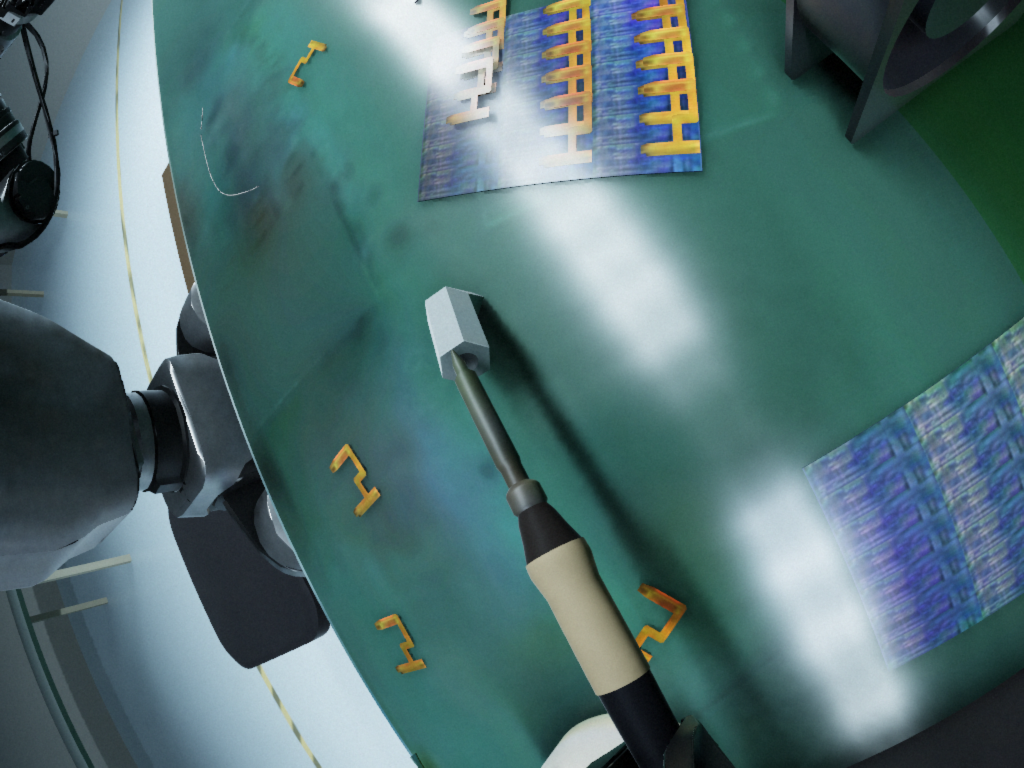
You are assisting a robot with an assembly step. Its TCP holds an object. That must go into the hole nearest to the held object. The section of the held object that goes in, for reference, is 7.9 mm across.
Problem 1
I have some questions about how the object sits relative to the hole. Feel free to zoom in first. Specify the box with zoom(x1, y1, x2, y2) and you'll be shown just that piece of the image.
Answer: zoom(390, 310, 510, 430)
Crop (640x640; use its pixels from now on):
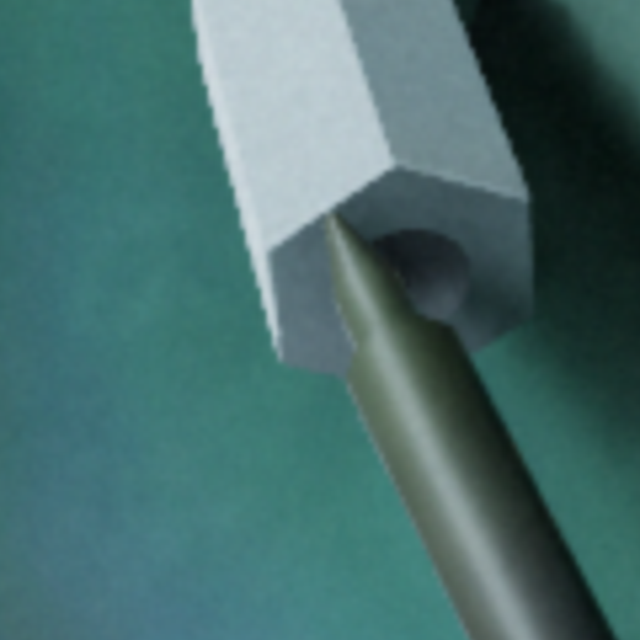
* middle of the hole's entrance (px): [404, 283]
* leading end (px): [332, 218]
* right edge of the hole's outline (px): [470, 262]
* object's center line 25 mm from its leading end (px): [485, 526]
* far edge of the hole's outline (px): [419, 332]
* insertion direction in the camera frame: [-0.27, -0.66, 0.70]
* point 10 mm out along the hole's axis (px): [436, 379]
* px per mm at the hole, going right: 14.6
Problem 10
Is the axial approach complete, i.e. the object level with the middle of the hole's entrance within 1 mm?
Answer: yes
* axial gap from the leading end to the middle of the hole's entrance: 1 mm
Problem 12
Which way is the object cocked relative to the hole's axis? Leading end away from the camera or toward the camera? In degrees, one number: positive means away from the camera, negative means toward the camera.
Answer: -18
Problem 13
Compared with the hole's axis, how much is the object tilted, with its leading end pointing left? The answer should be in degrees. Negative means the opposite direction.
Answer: 8
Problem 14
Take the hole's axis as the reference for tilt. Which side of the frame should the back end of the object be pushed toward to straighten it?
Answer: Left
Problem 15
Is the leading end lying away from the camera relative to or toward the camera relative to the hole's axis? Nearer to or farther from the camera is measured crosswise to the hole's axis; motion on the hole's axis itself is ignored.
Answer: toward
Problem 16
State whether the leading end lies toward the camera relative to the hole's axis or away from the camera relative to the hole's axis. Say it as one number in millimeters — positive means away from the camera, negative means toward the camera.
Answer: -8
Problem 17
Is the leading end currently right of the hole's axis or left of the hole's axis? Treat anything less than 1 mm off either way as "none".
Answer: left
